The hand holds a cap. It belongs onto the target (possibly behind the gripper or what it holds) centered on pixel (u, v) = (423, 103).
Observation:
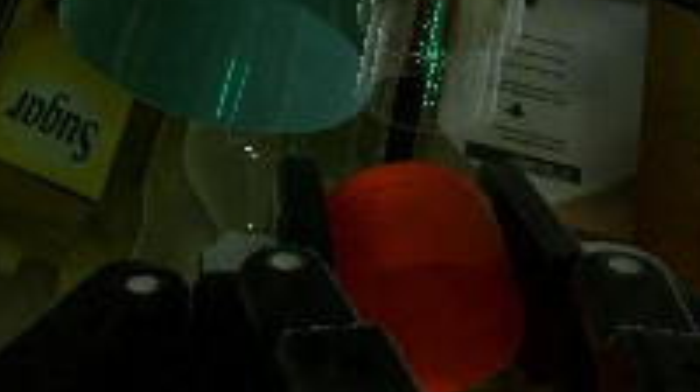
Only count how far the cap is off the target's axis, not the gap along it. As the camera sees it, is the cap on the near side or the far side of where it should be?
the near side
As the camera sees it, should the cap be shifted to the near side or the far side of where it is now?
the far side
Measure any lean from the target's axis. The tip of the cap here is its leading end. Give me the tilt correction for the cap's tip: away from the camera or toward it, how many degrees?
Toward the camera, 28°
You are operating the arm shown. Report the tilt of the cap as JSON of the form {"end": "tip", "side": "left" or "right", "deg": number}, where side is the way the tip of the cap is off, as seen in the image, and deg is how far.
{"end": "tip", "side": "left", "deg": 15}
